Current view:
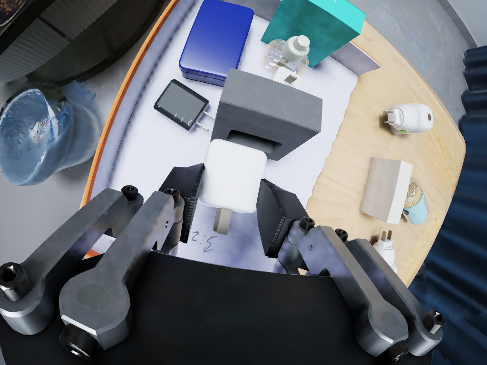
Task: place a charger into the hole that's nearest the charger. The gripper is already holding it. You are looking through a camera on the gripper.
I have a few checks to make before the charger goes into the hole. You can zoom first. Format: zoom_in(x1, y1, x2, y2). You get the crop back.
zoom_in(170, 100, 350, 280)
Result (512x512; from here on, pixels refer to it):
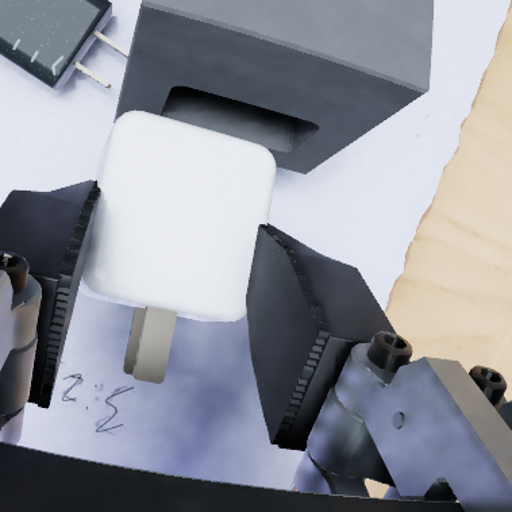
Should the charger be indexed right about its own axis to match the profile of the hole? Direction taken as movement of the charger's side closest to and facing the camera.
no
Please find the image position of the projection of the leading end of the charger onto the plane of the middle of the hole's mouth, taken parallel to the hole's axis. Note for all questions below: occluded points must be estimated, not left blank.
(201, 87)
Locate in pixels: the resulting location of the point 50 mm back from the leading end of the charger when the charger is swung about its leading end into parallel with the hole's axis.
(141, 366)
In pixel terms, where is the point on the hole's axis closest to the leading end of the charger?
(227, 168)
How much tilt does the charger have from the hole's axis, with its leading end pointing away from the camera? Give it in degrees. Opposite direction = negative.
-1
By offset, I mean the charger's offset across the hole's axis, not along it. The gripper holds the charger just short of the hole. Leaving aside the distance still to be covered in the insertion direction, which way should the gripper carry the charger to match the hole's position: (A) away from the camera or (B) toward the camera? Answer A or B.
A
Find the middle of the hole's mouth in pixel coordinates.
(237, 121)
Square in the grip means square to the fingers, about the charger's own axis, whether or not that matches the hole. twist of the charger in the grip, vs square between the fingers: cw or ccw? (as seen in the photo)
cw
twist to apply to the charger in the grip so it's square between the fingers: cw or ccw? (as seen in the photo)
ccw
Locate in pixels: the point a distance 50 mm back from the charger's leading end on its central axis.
(143, 366)
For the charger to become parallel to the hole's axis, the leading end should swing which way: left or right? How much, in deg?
right, 1°
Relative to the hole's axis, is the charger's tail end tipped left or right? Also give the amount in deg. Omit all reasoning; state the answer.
right, 1°
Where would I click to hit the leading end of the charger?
(190, 138)
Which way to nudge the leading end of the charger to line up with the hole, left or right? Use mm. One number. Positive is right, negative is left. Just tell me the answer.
9.9
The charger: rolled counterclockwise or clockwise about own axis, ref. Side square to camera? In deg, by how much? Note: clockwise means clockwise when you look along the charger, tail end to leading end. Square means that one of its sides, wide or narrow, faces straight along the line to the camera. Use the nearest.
clockwise, 12°
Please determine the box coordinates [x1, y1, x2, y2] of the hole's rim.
[158, 83, 324, 154]
